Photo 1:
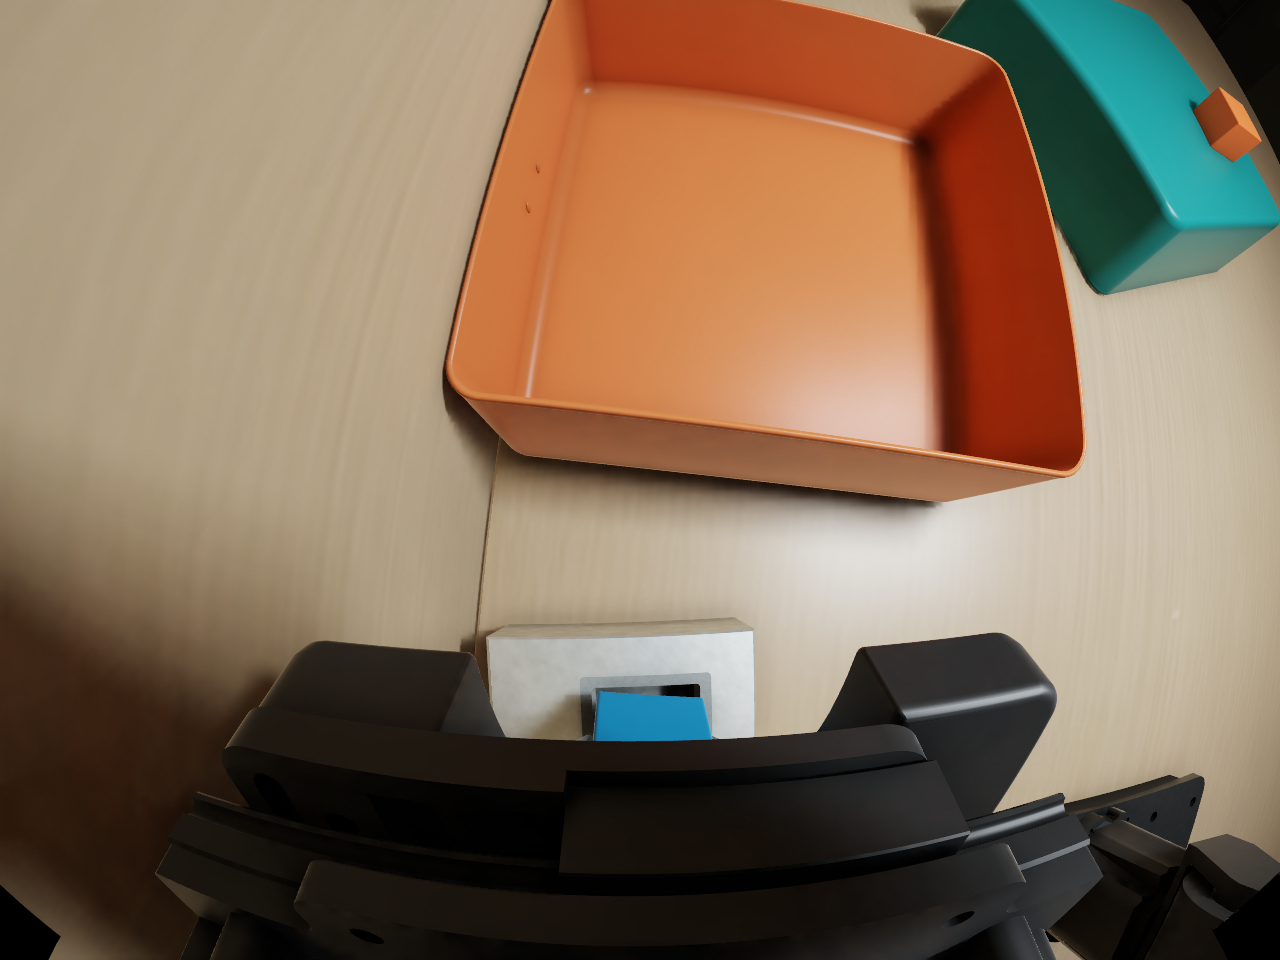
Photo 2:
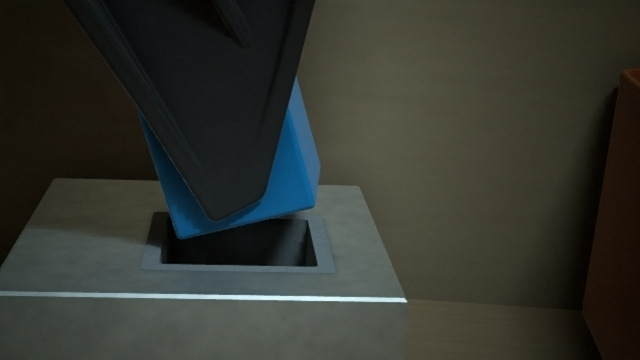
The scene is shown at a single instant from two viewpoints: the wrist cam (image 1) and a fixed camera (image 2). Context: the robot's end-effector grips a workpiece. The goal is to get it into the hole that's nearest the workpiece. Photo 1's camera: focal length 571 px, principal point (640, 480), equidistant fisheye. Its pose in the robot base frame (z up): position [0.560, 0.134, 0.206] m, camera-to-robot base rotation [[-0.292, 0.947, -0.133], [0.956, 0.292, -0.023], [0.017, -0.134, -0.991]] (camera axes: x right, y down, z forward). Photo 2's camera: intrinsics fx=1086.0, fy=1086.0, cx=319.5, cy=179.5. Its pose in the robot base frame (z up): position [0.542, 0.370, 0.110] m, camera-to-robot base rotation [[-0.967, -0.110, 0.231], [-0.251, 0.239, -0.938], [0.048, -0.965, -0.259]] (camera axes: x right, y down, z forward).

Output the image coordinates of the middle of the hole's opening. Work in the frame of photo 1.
(647, 736)
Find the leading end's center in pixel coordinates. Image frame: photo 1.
(645, 735)
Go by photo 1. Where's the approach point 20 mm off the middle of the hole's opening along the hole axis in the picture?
(649, 758)
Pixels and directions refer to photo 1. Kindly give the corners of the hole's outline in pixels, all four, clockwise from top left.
(591, 687), (700, 683), (702, 781), (596, 785)
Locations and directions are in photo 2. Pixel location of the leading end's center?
(253, 203)
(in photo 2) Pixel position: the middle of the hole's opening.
(238, 240)
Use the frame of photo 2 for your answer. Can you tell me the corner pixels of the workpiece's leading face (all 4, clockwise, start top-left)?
(198, 198), (321, 168), (316, 208), (177, 241)
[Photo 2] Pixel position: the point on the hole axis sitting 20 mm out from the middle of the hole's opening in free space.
(241, 150)
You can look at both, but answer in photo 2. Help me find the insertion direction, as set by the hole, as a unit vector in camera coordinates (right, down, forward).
[-0.05, 0.96, 0.26]
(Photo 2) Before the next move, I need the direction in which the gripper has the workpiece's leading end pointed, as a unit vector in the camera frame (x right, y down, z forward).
[0.25, 0.93, 0.27]
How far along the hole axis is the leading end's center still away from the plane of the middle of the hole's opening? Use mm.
8.3 mm
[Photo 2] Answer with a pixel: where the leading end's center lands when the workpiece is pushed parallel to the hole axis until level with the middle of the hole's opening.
(252, 239)
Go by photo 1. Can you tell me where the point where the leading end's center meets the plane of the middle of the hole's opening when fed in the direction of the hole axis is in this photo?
(645, 727)
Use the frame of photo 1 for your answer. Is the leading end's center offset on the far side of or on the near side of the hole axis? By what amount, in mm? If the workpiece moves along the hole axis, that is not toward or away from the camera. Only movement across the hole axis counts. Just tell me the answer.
near side, 3.0 mm
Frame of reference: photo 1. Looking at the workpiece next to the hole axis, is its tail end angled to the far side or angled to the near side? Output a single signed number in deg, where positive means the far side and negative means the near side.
17
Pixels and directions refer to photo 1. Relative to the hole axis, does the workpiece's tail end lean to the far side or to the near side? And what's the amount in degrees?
far side, 17°
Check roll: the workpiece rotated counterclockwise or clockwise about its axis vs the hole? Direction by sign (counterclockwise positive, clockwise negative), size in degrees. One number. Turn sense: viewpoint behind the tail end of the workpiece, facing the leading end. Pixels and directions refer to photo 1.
-7
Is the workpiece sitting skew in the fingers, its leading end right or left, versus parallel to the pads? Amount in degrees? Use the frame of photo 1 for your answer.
Hard to tell from this view: probably between 17° left and 11° right. A closer look or another angle would help.
